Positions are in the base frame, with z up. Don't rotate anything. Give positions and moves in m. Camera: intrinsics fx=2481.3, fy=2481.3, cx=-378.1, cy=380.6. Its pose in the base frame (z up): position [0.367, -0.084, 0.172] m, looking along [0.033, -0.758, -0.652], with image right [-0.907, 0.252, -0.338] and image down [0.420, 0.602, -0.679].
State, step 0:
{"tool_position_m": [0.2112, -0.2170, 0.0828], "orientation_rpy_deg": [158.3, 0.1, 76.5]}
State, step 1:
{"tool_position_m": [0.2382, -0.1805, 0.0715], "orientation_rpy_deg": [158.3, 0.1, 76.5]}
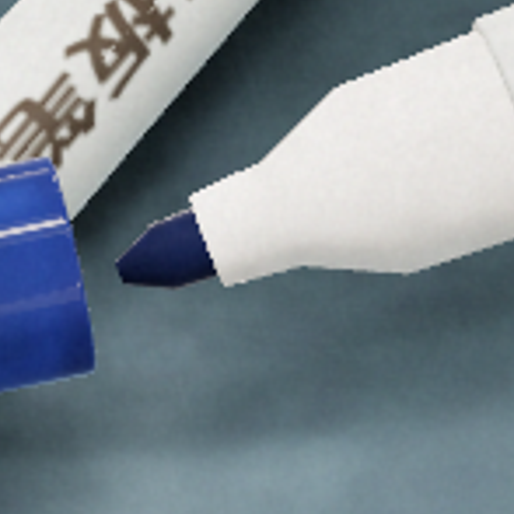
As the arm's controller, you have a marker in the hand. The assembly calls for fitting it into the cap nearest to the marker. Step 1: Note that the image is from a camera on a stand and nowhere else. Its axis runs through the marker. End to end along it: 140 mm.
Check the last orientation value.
[158.3, 0.1, 76.5]
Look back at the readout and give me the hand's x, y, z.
[0.2382, -0.1805, 0.0715]
